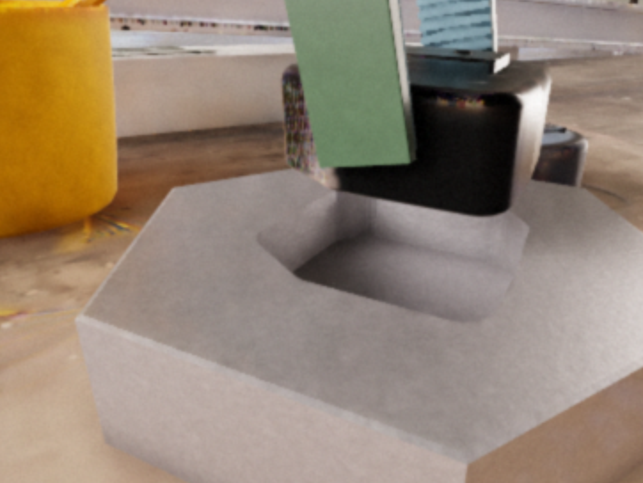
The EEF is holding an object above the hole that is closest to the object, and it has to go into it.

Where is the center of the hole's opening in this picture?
[398, 234]
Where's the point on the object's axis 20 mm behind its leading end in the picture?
[421, 97]
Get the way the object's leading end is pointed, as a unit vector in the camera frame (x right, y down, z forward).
[-0.01, 0.89, 0.45]
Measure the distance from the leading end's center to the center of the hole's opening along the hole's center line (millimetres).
15.3
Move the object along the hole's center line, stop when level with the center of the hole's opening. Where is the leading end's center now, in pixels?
[414, 211]
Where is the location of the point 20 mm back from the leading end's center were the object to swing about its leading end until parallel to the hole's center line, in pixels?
[422, 97]
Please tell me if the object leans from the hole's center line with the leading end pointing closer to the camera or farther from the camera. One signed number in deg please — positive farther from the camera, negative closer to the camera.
0
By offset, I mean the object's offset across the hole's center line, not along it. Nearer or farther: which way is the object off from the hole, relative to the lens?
Farther
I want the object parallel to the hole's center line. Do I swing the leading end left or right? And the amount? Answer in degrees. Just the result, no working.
0°
